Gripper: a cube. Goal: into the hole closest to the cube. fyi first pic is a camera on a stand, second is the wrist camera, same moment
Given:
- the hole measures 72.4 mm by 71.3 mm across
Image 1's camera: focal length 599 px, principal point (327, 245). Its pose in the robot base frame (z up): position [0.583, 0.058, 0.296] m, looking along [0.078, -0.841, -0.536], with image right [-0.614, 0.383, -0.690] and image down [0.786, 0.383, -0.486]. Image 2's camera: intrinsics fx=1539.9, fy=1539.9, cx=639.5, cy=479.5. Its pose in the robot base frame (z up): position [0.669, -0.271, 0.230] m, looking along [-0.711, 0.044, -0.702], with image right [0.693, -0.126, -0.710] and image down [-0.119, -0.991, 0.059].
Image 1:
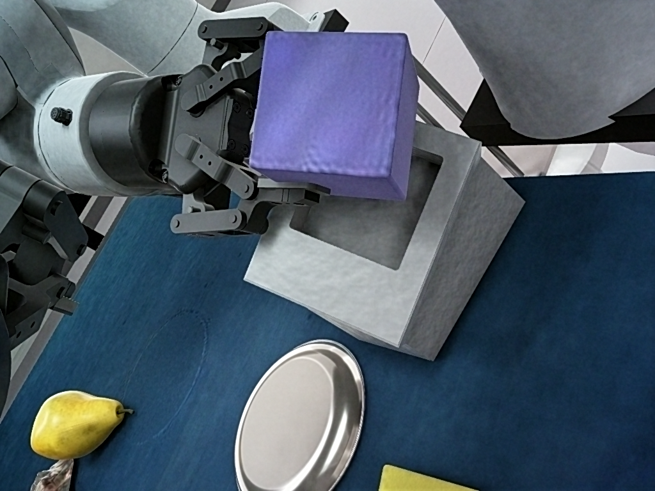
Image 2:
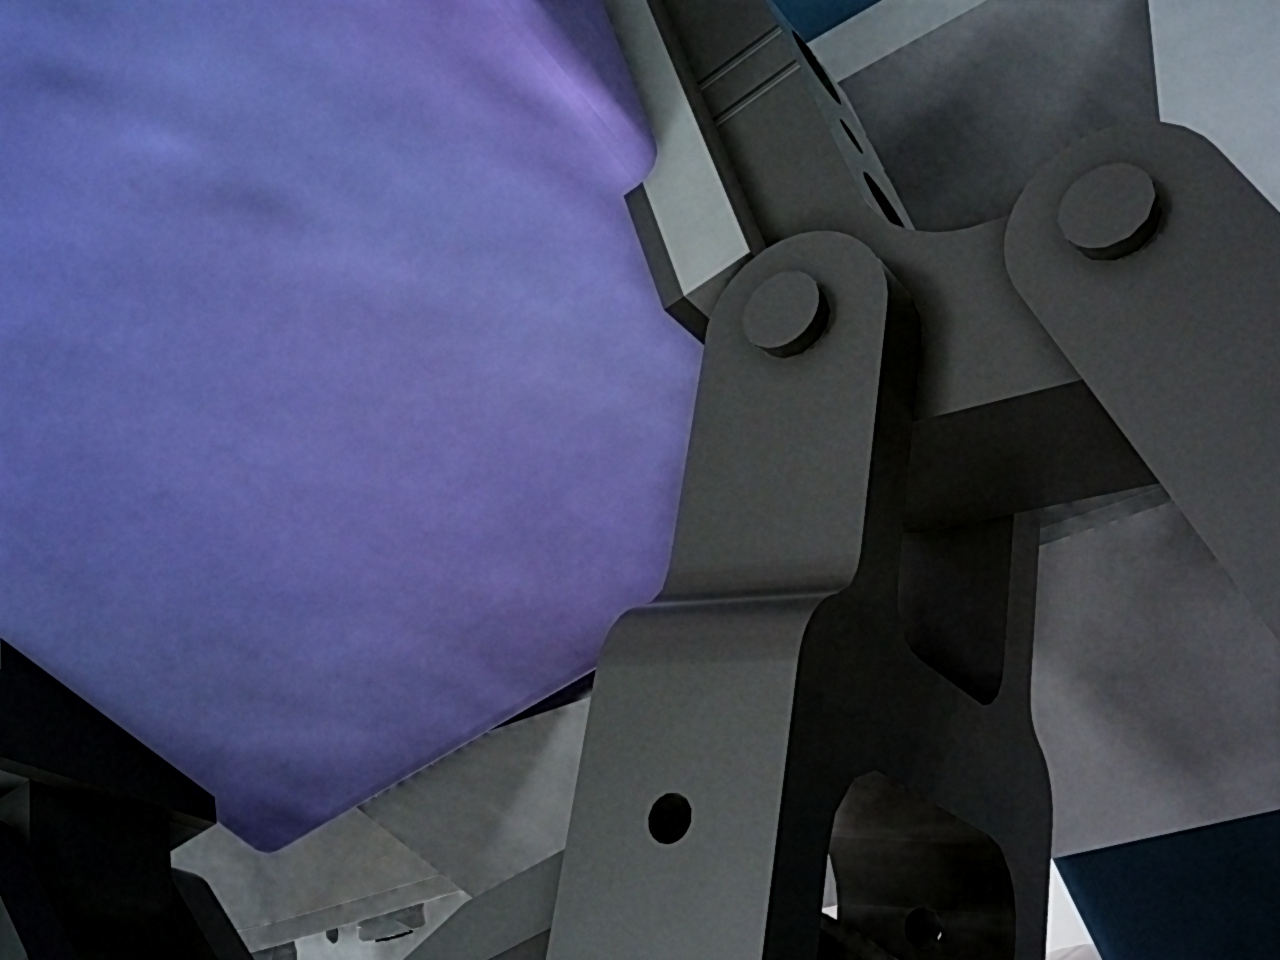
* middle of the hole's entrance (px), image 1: (364, 193)
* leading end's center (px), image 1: (354, 139)
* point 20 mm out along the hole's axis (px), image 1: (358, 187)
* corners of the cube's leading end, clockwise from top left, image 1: (304, 79), (420, 84), (406, 201), (290, 191)
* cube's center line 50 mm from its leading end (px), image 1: (336, 114)
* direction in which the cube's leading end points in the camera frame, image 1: [0.23, 0.08, 0.97]
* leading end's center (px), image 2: (567, 460)
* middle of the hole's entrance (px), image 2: (821, 254)
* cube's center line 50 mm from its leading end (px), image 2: (215, 86)
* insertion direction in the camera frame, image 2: [0.60, 0.64, 0.48]
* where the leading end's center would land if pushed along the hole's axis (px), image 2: (575, 468)
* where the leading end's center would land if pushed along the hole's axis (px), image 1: (354, 139)
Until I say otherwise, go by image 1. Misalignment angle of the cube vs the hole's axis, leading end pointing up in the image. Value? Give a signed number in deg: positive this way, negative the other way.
1
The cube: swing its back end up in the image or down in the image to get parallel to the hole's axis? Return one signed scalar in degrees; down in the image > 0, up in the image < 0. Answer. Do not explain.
-1
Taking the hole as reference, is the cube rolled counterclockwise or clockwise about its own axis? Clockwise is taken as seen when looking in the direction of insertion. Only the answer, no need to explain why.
counterclockwise
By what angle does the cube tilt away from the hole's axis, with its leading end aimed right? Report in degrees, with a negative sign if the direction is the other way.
0
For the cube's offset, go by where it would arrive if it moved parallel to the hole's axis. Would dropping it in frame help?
Yes
